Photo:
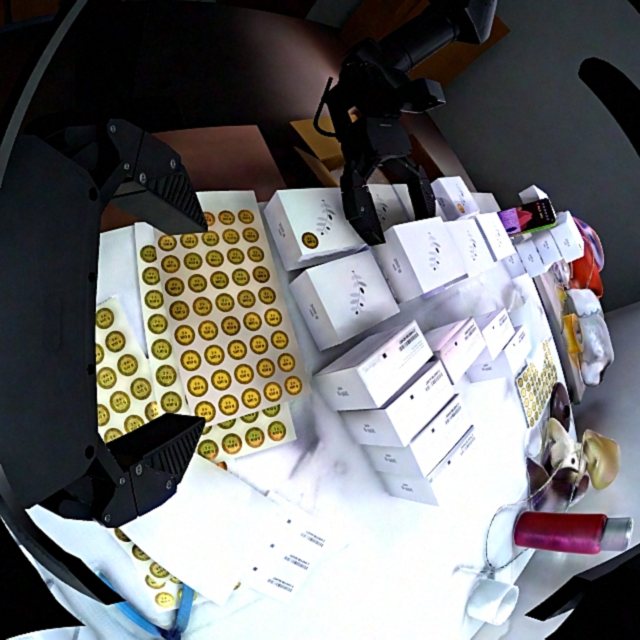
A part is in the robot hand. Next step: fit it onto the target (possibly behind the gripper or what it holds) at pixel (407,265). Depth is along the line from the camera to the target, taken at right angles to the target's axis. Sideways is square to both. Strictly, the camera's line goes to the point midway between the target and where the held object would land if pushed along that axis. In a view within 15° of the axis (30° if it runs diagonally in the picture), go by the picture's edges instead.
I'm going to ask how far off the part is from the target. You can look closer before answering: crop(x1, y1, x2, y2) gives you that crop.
crop(350, 200, 470, 320)
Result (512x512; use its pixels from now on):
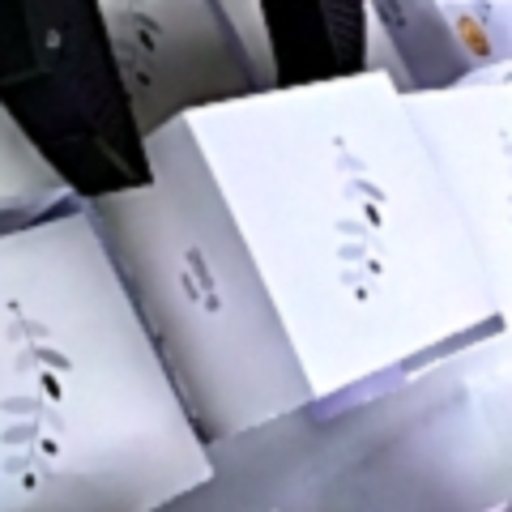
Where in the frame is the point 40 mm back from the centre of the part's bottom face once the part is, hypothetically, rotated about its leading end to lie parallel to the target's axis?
(345, 221)
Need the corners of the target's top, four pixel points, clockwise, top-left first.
(79, 181), (276, 138), (384, 363), (204, 446)
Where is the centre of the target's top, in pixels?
(245, 277)
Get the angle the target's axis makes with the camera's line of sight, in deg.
51.4°
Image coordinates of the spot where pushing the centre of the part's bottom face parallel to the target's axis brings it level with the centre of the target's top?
(247, 277)
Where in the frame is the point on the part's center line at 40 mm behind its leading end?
(342, 225)
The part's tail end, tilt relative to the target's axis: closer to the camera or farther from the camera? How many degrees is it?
Closer, 3.5°
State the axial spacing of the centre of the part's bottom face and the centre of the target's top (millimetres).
5 mm
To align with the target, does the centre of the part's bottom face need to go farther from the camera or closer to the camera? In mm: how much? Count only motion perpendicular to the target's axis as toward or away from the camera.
Can't tell exactly from this view: probably between 6 mm closer and 4 mm farther. A closer look or another angle would help.
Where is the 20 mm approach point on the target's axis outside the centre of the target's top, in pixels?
(287, 253)
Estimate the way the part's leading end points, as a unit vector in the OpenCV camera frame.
[-0.44, 0.23, 0.87]
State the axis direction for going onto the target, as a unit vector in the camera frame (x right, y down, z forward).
[-0.48, 0.26, 0.84]
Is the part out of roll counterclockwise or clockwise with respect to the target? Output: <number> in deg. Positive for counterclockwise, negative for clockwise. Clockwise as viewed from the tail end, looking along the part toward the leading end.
0.3
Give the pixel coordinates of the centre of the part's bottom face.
(257, 272)
